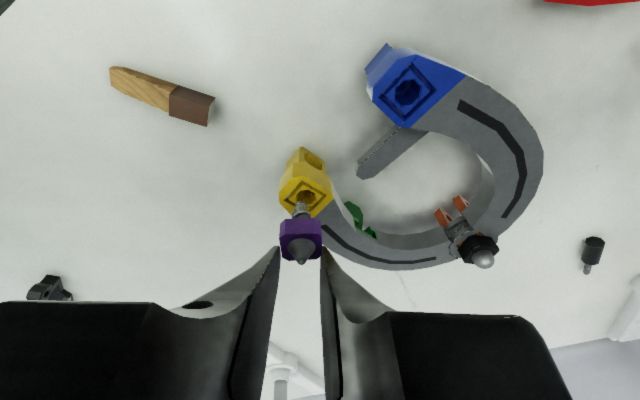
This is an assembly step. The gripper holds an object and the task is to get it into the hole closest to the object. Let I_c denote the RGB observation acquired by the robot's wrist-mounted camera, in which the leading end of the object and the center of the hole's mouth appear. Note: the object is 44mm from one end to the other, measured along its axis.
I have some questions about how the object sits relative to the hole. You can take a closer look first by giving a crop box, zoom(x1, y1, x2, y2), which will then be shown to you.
zoom(250, 160, 350, 260)
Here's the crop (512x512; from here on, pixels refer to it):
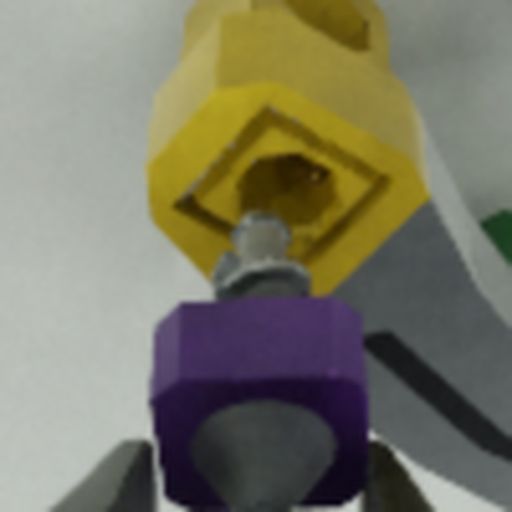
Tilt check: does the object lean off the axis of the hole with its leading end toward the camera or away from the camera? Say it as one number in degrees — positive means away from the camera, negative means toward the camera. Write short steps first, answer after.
Leading end at (261,223)
30 mm back along its center line: (263,417)
If it were straight, that would be at (256,417)
The difference has a component of 0.6 px toward the camera
At about 6.49 px/mm, that's 0.6 / 6.49 = 0.1 mm
Its back end leans asin(0.1 / 30) = 0° that way
So: 0
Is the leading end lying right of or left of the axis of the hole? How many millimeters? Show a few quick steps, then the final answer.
Leading end at (261,223), hole at (285,195)
Gap along the axis ≈ 8.7 mm
Pushed straight in, it lands at (262,176)
Its miss has a component of 23.0 px left
Scale that way ≈ 8.08 px/mm
Offset = 23.0 / 8.08 = 2.8 mm
So: 2.8 mm left
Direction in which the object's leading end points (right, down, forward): [-0.06, -0.65, 0.76]
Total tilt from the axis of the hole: 1°
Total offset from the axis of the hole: 4.2 mm
